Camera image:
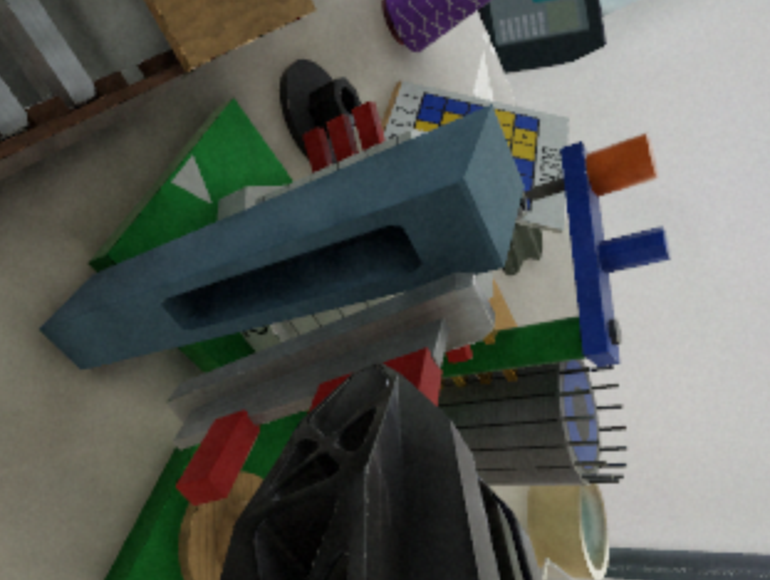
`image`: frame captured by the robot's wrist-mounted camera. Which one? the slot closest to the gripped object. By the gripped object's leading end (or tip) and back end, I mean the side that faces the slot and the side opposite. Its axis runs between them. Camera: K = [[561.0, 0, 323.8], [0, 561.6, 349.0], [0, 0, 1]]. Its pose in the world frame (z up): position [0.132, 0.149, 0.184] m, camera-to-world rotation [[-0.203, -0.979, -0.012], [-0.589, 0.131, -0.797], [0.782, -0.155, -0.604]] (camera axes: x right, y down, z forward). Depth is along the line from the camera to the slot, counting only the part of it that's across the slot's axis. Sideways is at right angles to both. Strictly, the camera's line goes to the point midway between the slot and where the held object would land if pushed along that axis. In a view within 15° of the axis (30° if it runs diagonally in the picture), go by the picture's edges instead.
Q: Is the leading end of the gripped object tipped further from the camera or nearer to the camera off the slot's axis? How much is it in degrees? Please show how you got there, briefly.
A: Leading end at (312, 355)
30 mm back along its center line: (268, 452)
If it were straight, that would be at (255, 465)
The difference has a component of 14.7 px nearer to the camera
At about 2.46 px/mm, that's 14.7 / 2.46 = 6.0 mm
Its back end leans asin(6.0 / 30) = 12° that way, so its leading end points further from the camera
=> Further, 12°
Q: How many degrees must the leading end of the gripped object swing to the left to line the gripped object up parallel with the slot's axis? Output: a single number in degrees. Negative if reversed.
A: -1
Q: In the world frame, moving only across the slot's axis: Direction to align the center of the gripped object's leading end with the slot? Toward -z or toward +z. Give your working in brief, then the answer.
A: Move to the right ≈ -16.7 mm, along [-0.67, -0.50, 0.55]
Move further from the camera ≈ 8.9 mm, along [-0.44, -0.33, -0.84]
z: -16.7 × 0.55 + 8.9 × -0.84 = -16.7 mm
=> -z
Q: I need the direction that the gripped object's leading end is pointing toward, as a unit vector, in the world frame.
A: [0.51, -0.84, -0.18]
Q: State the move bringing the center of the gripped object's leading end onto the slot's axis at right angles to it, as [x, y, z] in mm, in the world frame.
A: [7.3, 5.5, -16.5]
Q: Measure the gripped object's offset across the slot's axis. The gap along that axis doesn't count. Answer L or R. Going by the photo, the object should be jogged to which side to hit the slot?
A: L
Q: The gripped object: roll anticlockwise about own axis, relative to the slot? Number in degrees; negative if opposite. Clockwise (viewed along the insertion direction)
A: +3
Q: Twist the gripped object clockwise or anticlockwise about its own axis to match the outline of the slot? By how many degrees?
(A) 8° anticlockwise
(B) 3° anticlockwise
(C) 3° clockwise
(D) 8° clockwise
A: C
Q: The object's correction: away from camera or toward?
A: Away from the camera.
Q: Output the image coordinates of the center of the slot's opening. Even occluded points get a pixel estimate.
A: (271, 287)
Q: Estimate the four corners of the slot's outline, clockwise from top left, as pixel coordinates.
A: (157, 301), (399, 221), (425, 268), (184, 332)
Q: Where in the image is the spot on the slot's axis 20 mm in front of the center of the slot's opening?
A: (236, 340)
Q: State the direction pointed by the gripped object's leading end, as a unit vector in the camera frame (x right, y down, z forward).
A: [0.25, -0.59, 0.77]
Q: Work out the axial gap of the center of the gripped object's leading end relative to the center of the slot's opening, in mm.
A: 19.4 mm
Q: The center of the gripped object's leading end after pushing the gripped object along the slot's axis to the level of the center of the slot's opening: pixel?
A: (340, 300)
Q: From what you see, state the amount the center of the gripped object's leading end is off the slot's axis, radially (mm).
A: 18.9 mm
